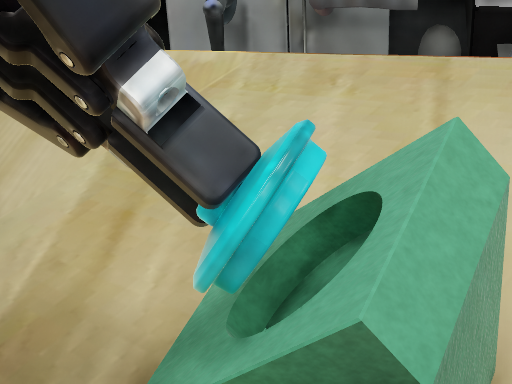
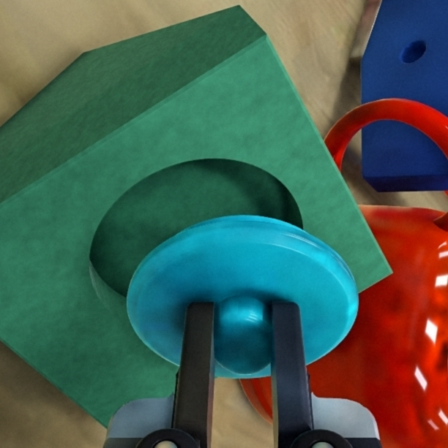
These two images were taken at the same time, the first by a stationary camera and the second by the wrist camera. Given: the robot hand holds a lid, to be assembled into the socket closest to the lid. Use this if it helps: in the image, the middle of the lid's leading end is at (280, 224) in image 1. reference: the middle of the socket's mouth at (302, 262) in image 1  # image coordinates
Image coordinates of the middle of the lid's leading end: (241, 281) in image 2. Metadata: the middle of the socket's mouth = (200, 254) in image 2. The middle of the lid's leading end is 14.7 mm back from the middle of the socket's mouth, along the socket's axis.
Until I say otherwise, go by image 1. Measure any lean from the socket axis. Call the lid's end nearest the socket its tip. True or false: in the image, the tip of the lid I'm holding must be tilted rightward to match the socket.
False

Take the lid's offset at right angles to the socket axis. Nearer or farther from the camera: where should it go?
farther

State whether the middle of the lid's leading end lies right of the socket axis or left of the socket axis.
right

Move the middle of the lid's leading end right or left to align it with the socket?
left

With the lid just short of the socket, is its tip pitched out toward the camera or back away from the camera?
Out toward the camera

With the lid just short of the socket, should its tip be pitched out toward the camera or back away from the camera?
Back away from the camera

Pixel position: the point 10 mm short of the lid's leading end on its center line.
(250, 204)

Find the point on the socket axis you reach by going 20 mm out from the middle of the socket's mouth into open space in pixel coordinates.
(256, 213)

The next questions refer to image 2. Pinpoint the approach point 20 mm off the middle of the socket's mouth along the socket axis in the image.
(216, 300)

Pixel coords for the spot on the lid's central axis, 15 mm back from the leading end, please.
(241, 327)

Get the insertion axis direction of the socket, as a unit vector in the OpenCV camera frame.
[-0.26, -0.53, 0.81]

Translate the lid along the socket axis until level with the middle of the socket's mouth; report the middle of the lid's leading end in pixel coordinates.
(227, 249)

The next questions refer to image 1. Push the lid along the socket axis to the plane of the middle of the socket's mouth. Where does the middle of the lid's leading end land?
(314, 261)
